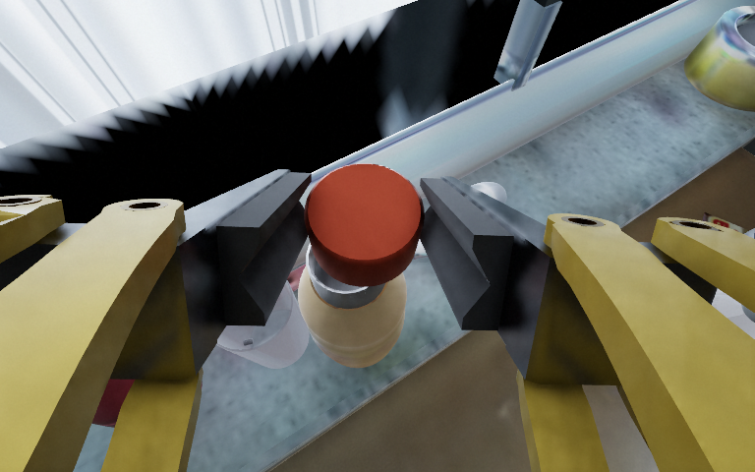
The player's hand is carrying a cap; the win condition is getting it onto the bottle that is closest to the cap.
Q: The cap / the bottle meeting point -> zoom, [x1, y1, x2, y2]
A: [300, 160, 500, 360]
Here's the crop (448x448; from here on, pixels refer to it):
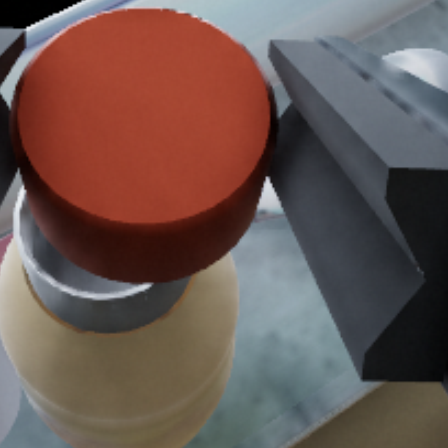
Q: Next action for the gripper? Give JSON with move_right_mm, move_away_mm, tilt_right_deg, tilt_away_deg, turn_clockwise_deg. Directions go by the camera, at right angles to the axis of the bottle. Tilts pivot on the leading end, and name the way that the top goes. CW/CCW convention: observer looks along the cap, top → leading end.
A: {"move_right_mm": -7.7, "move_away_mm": 3.2, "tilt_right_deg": -1, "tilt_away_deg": 1, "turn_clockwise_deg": 0}
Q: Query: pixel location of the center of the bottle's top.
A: (105, 215)
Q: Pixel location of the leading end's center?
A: (144, 171)
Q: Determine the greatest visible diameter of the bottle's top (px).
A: 186
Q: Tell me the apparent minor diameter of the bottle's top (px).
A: 166
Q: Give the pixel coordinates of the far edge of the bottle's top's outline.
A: (99, 135)
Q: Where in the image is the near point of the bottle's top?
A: (112, 304)
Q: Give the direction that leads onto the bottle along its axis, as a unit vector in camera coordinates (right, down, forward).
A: [-0.01, 0.47, 0.88]
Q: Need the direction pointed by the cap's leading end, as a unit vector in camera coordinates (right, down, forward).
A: [-0.03, 0.46, 0.88]
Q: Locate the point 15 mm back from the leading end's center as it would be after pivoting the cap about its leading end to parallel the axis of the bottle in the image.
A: (142, 124)
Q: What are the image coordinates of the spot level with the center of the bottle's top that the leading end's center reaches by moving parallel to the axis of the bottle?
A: (146, 226)
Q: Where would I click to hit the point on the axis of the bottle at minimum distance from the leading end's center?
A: (97, 159)
